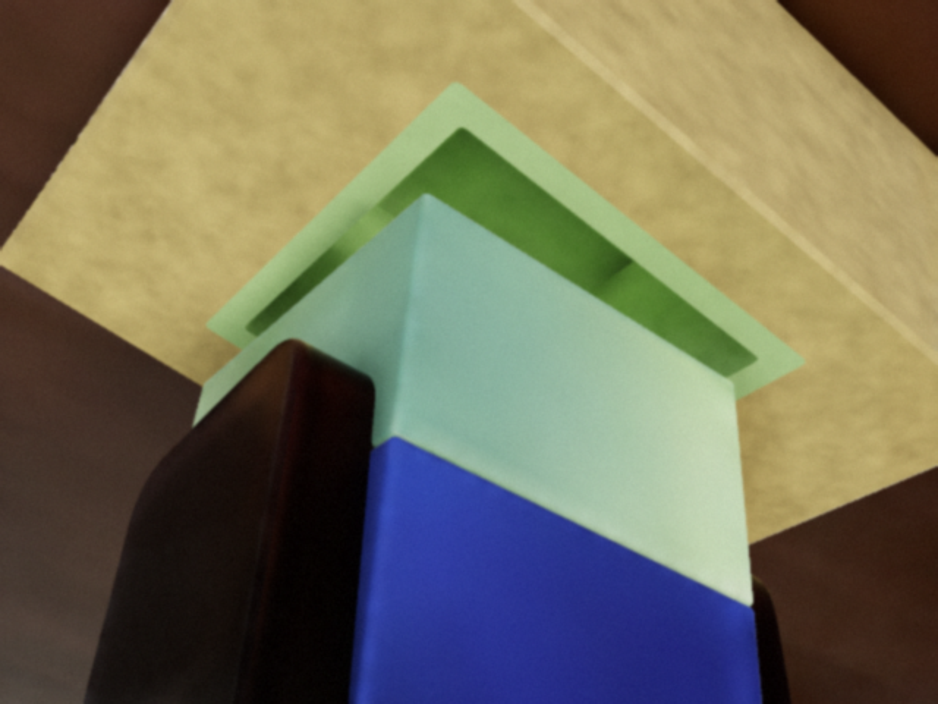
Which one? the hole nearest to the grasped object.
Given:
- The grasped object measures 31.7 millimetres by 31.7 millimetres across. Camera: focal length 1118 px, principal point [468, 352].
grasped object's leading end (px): [461, 382]
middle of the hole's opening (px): [489, 343]
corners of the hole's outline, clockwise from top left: [243, 328], [461, 125], [760, 359], [509, 497]
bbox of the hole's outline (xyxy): [243, 125, 760, 497]
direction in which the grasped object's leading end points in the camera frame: [0.07, -0.80, 0.60]
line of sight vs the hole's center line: 47.9°
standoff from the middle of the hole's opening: 7 mm
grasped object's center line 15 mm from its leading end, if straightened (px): [424, 532]
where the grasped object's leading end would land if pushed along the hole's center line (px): [476, 318]
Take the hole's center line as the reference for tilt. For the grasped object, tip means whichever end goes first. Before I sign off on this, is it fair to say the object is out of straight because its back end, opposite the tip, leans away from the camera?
Yes
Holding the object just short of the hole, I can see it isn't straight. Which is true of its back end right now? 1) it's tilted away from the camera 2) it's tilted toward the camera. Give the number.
1
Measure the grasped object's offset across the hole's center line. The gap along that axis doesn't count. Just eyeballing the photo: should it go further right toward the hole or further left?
It should go further right.
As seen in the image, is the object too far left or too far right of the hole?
Too far left
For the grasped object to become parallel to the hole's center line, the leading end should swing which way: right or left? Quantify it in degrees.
6.9° right
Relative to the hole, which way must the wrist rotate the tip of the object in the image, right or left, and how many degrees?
Right, 6.9 degrees
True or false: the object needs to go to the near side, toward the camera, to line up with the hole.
False
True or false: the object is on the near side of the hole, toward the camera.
True
